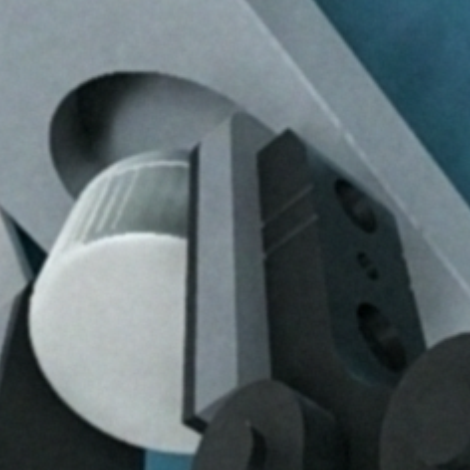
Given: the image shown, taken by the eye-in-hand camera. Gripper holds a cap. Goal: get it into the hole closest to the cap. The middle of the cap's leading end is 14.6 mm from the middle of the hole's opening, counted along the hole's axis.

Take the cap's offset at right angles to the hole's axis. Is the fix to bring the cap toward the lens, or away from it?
Away from the lens, 4 mm.

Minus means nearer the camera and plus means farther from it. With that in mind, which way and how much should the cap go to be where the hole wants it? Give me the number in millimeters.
+4 mm

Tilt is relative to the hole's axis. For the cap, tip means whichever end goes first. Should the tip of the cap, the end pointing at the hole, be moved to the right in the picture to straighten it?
Yes

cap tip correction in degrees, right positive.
2

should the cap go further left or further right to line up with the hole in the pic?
further left

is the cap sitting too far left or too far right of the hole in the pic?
too far right

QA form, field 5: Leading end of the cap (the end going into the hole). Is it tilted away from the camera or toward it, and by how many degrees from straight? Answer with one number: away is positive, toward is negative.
15°

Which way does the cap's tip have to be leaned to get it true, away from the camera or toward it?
Toward

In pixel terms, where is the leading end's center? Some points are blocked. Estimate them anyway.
(189,258)

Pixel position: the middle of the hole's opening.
(170,175)

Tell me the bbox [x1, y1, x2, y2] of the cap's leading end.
[68, 148, 315, 359]

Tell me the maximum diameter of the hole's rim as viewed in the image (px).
266

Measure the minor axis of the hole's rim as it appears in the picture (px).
176

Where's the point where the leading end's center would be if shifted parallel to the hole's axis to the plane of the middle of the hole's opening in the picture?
(221,177)

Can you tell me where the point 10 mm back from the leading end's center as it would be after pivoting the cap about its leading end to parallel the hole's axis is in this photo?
(163,324)
